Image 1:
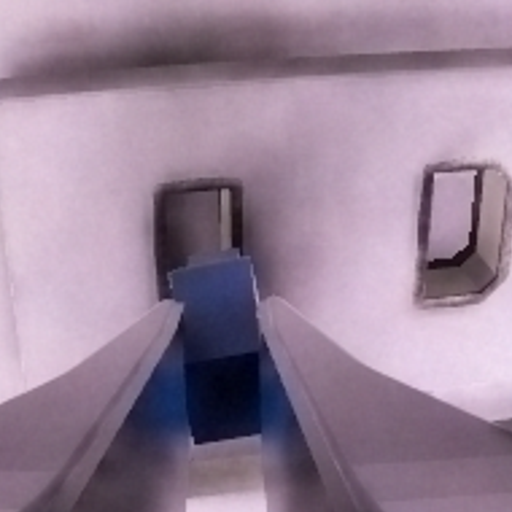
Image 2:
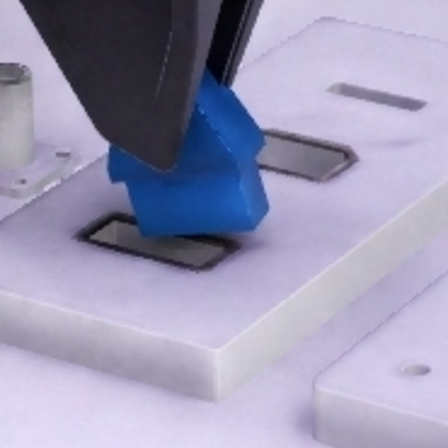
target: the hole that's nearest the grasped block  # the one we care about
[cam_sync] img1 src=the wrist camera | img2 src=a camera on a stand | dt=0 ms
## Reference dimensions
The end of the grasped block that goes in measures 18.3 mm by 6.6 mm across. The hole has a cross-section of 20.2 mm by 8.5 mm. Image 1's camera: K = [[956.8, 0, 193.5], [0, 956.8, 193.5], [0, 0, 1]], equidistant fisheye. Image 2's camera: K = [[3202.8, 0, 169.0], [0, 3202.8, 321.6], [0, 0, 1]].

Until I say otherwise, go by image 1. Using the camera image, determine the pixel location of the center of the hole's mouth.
(200, 261)
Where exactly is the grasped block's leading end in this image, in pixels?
(225, 317)
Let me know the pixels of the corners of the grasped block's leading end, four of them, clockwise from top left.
(187, 256), (237, 247), (262, 375), (214, 384)
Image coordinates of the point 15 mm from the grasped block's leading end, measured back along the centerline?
(226, 360)
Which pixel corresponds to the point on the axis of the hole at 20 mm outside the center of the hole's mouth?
(223, 342)
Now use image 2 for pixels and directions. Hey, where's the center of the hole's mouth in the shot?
(156, 241)
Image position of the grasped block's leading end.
(205, 223)
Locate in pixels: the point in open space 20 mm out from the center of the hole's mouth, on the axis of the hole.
(153, 114)
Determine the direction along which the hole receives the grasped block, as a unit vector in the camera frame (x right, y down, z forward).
[0.02, 0.89, 0.45]
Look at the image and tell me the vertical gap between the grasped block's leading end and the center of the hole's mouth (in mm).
3
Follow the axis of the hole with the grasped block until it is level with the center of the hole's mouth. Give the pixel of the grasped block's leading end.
(205, 244)
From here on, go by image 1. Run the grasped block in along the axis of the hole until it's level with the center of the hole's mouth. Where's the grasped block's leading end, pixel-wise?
(221, 304)
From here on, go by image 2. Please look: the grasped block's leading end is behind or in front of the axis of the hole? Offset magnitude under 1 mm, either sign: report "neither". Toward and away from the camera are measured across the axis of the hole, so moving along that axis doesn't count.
in front
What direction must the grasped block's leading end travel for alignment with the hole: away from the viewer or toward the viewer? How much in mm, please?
1 mm away
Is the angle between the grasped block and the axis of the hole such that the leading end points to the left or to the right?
right
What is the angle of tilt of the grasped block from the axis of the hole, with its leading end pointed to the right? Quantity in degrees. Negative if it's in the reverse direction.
14.3
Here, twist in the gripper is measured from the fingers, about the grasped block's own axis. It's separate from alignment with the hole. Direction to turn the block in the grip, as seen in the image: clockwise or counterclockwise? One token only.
clockwise
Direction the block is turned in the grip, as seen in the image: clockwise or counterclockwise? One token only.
counterclockwise
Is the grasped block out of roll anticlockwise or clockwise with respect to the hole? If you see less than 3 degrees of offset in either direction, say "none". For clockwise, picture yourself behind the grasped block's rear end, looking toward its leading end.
anticlockwise
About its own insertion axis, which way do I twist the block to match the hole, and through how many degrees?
Clockwise, through 8.6 degrees.
